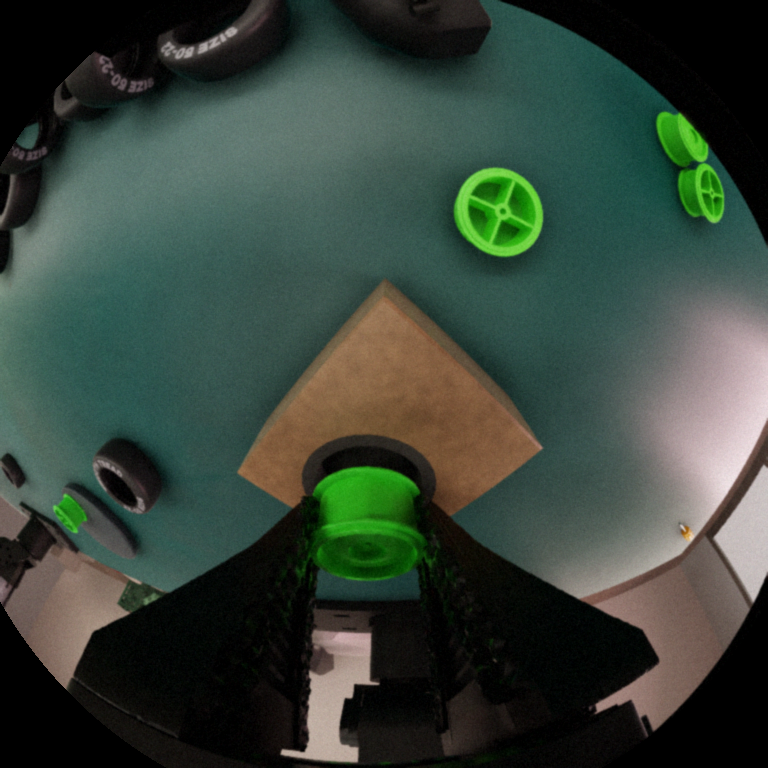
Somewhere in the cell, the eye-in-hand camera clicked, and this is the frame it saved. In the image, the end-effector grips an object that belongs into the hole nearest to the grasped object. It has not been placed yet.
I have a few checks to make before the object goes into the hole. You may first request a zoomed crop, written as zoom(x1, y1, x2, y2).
zoom(250, 390, 480, 620)
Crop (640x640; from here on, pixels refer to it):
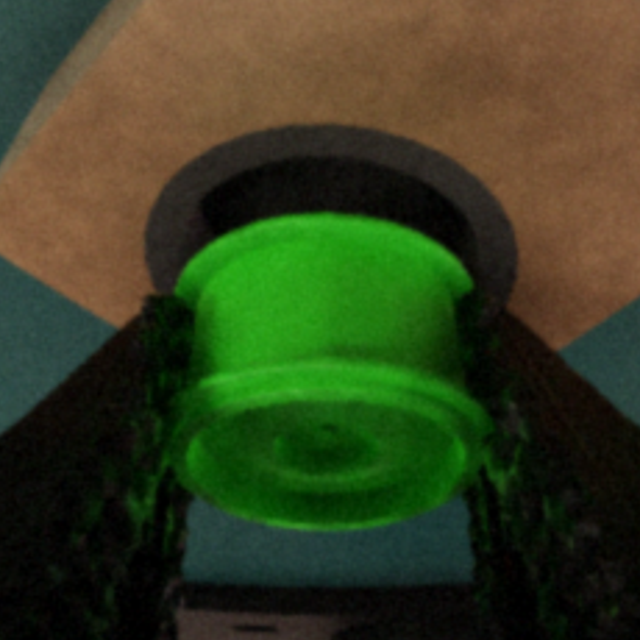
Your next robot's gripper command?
Tilt the object's tail end 4° to the left and 3° nearer to the camera, pivoting on its leading end. Move the object 1 mm nearer to the camera. Then guide it straight in.
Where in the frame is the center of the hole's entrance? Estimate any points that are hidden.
x=329, y=274
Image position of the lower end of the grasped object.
x=325, y=306
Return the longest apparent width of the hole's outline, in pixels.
304 px
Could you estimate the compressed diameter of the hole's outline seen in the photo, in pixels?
208 px
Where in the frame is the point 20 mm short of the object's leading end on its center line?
x=326, y=456
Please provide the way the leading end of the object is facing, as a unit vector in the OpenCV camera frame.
[-0.05, -0.49, 0.87]
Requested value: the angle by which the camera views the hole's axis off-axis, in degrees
46°
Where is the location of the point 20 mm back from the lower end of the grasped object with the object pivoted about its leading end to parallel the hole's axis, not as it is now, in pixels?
x=314, y=451
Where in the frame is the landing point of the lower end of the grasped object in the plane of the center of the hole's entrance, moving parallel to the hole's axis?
x=327, y=279
